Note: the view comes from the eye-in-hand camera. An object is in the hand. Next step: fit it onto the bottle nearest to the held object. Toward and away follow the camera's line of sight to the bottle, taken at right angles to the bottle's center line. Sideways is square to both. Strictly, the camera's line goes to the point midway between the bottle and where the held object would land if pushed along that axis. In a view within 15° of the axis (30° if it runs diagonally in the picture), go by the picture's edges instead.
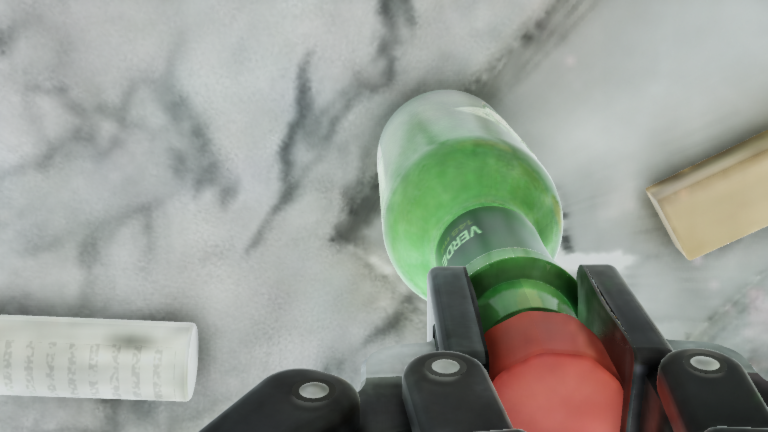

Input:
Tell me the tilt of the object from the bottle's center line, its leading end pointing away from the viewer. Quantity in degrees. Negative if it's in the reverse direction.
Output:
-3
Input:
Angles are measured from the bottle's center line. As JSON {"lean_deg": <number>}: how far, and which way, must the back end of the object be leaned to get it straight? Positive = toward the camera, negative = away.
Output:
{"lean_deg": 3}
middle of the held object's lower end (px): (536, 372)
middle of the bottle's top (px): (533, 362)
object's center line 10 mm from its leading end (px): (548, 403)
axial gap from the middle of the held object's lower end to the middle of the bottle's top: 3.4 mm
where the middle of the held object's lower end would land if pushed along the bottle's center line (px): (532, 363)
